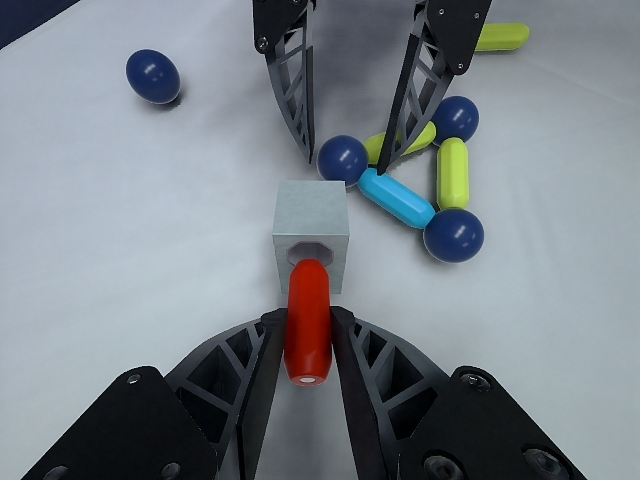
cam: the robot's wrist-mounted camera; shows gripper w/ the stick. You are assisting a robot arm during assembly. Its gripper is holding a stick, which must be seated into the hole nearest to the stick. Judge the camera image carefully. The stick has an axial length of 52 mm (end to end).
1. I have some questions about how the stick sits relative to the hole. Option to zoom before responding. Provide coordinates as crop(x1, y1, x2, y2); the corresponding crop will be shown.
crop(170, 180, 430, 440)
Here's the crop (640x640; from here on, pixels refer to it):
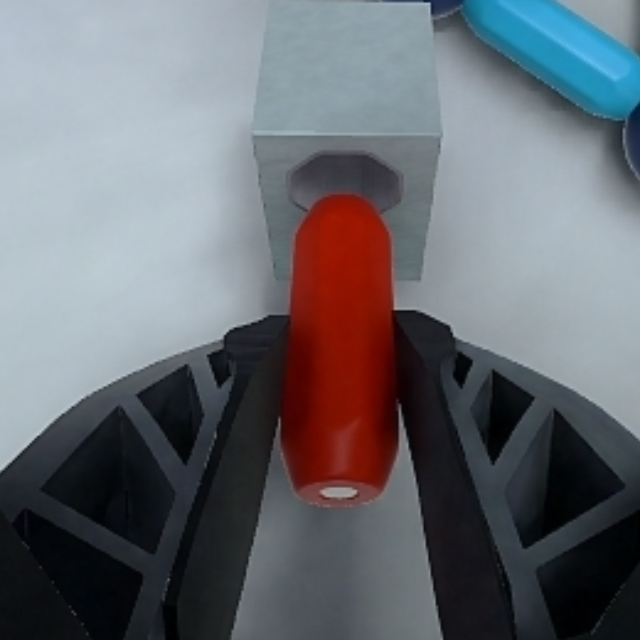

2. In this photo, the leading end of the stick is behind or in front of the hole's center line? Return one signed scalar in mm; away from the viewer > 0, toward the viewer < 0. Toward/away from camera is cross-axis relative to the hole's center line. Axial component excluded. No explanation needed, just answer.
5.6

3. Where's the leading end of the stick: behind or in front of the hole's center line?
Behind

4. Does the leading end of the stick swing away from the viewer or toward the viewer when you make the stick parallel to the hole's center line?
Toward

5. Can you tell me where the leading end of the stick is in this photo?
(343, 212)

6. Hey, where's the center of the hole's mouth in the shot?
(344, 188)

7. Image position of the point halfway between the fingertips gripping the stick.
(341, 358)

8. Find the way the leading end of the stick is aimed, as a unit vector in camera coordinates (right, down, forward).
[-0.01, -0.73, 0.68]

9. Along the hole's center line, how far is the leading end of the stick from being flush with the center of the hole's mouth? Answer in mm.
1.9 mm

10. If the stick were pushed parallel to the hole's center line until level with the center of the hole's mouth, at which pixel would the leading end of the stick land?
(343, 205)
